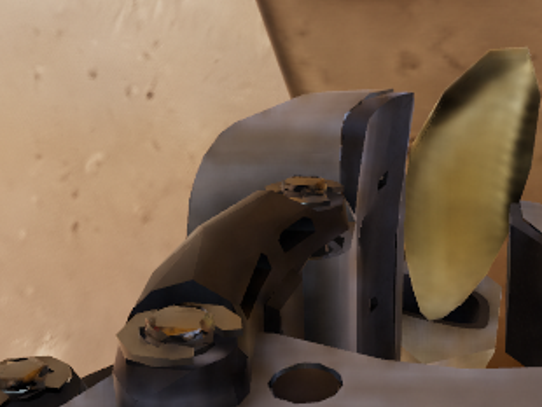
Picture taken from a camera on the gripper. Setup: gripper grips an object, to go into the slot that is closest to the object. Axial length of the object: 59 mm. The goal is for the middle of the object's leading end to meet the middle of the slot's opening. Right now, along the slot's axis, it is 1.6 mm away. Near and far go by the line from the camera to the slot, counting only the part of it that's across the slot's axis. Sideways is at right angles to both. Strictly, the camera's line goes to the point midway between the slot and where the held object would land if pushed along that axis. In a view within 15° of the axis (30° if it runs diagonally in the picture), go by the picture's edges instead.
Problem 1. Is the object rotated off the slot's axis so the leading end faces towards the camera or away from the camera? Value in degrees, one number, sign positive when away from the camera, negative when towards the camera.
-5
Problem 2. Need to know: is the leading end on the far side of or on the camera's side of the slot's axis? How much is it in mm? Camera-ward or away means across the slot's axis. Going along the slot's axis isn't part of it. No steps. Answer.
Camera's side, 5 mm
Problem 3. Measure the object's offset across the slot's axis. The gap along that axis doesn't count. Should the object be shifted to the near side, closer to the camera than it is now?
No
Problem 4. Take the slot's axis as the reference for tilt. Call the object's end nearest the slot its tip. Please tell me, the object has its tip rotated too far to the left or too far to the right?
Too far to the right.
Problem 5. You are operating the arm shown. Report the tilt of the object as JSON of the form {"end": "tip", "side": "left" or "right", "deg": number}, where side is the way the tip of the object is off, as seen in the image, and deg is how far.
{"end": "tip", "side": "right", "deg": 5}
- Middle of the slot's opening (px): [435, 300]
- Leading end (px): [431, 317]
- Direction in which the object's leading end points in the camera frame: [-0.16, 0.71, 0.69]
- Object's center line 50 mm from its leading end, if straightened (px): [512, 127]
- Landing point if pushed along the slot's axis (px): [429, 322]
